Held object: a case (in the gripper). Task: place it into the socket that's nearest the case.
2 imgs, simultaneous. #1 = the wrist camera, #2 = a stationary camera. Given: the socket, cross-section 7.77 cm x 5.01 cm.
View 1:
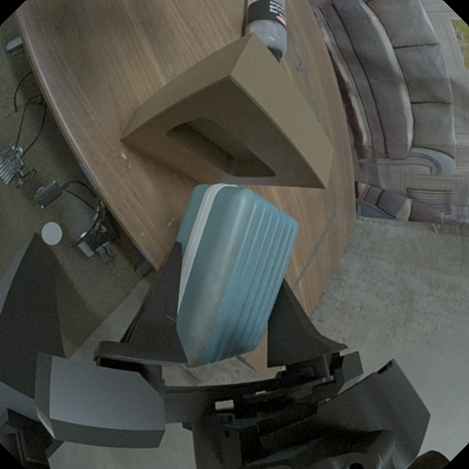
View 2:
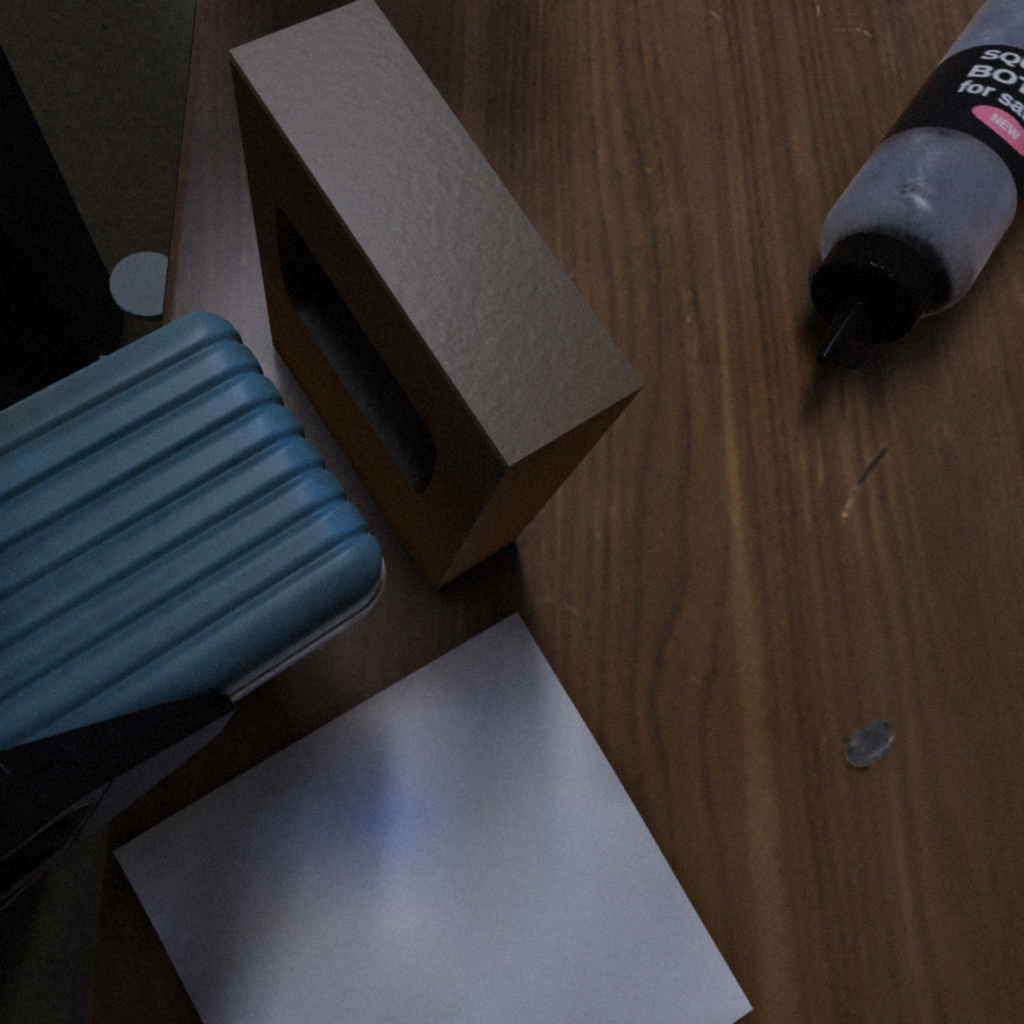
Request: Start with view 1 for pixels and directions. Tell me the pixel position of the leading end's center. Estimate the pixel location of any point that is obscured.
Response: (253, 200)
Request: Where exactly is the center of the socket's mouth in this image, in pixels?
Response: (222, 153)
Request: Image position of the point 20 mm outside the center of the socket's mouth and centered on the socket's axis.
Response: (213, 179)
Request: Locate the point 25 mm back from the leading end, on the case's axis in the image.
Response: (242, 234)
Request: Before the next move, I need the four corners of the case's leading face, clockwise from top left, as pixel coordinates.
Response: (202, 180), (246, 183), (296, 218), (257, 210)
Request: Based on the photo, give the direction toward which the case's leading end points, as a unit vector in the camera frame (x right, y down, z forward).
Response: [0.31, -0.95, 0.03]
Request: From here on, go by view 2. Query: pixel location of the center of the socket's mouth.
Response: (353, 360)
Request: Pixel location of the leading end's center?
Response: (315, 455)
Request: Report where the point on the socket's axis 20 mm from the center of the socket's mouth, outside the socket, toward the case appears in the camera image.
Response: (286, 395)
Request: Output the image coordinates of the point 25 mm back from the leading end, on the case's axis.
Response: (221, 511)
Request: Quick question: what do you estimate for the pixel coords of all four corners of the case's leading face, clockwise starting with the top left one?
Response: (232, 312), (392, 550), (387, 578), (252, 377)
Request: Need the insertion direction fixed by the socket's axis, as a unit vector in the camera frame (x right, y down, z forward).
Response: [0.81, -0.50, 0.30]
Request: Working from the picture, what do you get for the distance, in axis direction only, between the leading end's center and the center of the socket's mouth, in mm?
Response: 25
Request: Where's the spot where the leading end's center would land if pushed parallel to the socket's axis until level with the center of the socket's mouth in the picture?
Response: (405, 405)
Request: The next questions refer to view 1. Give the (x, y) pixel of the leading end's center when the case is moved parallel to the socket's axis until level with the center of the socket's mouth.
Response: (262, 168)
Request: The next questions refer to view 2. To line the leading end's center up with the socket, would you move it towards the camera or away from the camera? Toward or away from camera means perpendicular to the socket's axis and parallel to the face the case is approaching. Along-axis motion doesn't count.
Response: Away
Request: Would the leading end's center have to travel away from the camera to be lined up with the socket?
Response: Yes
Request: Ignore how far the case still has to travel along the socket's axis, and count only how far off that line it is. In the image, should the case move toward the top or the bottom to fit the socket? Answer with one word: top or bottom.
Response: top
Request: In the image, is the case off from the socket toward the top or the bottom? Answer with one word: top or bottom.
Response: bottom
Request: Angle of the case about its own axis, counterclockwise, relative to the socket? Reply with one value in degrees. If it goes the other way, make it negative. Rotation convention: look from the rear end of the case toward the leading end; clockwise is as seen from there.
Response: -1
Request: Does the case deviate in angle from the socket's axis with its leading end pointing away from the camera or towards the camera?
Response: Towards
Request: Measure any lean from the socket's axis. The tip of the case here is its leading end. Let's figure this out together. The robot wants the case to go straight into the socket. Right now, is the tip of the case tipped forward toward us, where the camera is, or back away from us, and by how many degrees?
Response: Forward toward us, 2 degrees.
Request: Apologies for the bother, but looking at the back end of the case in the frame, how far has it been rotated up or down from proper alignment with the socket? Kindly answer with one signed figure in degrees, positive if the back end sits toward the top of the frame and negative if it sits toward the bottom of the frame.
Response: -2°
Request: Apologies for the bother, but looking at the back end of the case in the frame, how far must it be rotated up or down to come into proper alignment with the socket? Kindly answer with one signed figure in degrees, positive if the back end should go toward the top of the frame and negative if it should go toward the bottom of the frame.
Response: +2°
